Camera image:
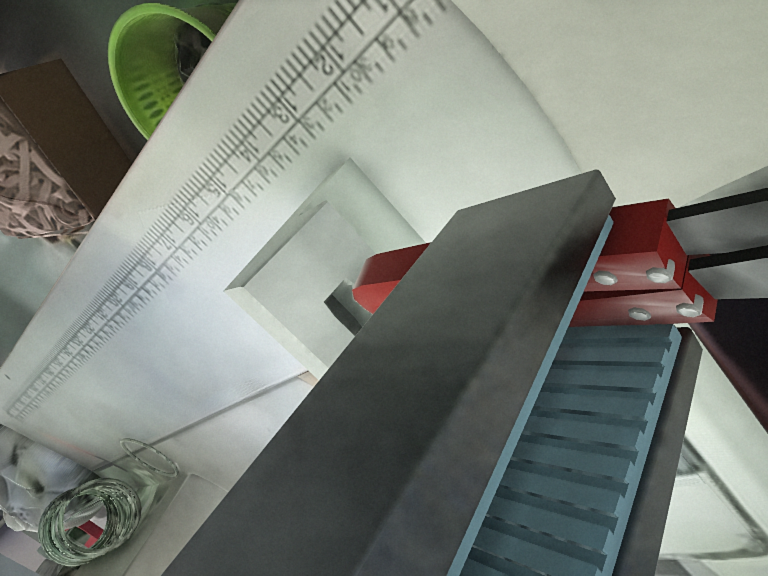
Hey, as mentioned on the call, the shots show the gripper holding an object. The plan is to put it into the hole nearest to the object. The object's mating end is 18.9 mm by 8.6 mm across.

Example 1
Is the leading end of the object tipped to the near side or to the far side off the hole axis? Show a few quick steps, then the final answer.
If it were straight, the object would be seen about 25° from end-on
It's seen about 36° from end-on
Its back end leans 36 - 25 = 11° to the far side, so its leading end points to the near side
Final answer: Near side

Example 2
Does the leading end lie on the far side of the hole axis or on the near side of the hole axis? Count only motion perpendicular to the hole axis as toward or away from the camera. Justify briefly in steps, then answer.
Leading end at (374, 296), hole at (362, 317)
Gap along the axis ≈ 11.8 mm
Pushed straight in, it lands at (354, 297)
Its miss has a component of 7.1 px to the near side
Scale that way ≈ 3.73 px/mm
Offset = 7.1 / 3.73 = 1.9 mm
Final answer: Near side

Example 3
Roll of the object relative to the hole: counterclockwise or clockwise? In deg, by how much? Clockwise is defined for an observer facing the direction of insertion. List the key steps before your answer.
Across its leading end, its midline runs from (367, 311) to (380, 281)
Matched to the hole, that would run from (364, 309) to (383, 283)
So it's rolled about 14° counterclockwise
Final answer: Counterclockwise, 14°

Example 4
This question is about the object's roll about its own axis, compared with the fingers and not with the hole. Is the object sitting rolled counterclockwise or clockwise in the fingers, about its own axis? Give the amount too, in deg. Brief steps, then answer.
Across its leading end, its midline runs from (367, 311) to (380, 281)
Square in the fingers, that would run from (364, 309) to (383, 283)
So it's rolled about 12° counterclockwise
Final answer: Counterclockwise, 12°

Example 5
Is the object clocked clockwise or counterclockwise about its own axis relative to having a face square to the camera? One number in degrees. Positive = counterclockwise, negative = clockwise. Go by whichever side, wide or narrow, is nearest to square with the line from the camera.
-36

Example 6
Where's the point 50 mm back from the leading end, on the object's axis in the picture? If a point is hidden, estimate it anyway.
(570, 275)

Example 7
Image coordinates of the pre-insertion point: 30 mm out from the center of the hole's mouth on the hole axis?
(422, 318)

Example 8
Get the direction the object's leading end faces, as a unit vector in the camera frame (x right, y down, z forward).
[-0.60, 0.07, 0.80]

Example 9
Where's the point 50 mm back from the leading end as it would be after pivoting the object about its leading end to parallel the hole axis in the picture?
(524, 285)
